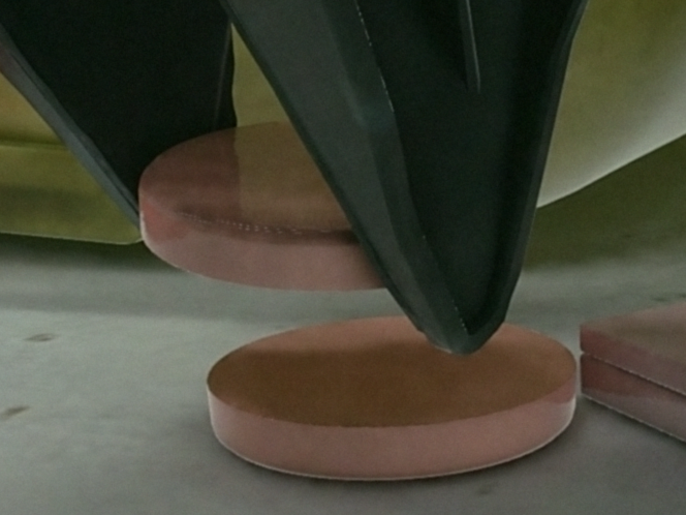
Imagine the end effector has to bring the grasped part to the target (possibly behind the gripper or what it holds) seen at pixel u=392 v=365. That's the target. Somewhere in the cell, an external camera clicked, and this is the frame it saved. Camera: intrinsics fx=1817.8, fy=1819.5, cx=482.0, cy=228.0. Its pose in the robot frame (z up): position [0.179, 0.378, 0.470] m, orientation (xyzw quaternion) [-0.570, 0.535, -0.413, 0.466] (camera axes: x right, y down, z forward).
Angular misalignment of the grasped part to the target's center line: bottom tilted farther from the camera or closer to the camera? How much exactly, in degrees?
7 deg farther
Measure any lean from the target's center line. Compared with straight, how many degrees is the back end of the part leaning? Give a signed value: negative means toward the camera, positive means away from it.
-7°
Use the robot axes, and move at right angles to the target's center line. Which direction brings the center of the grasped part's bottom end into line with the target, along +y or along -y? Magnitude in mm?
6.0 mm -y
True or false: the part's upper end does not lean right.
false
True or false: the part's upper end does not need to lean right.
true
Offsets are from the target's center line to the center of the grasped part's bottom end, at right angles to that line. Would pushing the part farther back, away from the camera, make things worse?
No
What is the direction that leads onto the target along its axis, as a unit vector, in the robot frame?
[0.00, 0.00, -1.00]
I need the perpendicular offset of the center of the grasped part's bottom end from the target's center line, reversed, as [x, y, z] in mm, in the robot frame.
[8.1, -6.0, 0.0]
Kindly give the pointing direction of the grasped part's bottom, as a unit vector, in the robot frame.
[0.11, 0.05, -0.99]
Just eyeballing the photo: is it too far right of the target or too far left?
It's too far left.
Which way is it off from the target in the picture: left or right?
Left
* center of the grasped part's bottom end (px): (337, 221)
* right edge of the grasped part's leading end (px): (529, 218)
